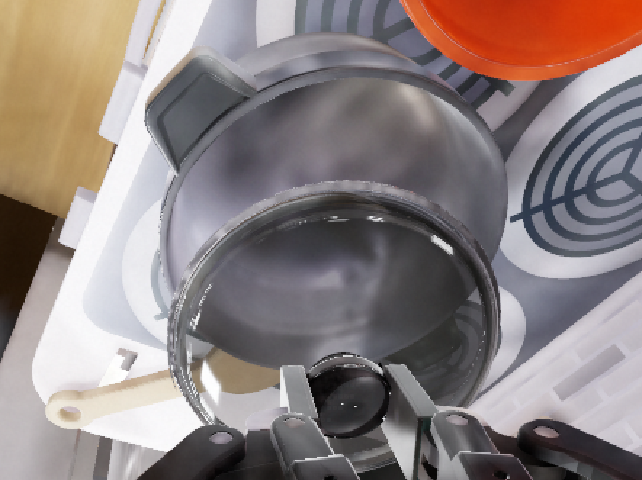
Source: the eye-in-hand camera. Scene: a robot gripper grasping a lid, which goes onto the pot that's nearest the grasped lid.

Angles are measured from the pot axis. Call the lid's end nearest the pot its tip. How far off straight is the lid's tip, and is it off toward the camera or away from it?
13°, away from the camera

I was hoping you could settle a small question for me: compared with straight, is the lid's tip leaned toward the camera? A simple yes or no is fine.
No

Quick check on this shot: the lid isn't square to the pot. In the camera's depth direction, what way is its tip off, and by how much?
Away from the camera, 13°

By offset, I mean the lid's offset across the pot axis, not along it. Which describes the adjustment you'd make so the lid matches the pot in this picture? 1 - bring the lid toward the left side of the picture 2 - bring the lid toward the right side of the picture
2

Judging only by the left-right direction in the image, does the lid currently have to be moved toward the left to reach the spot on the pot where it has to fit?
No

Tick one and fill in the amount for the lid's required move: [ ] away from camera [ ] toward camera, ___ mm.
Toward camera, 28.7 mm

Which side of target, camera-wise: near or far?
Far.

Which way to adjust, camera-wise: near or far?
Near.
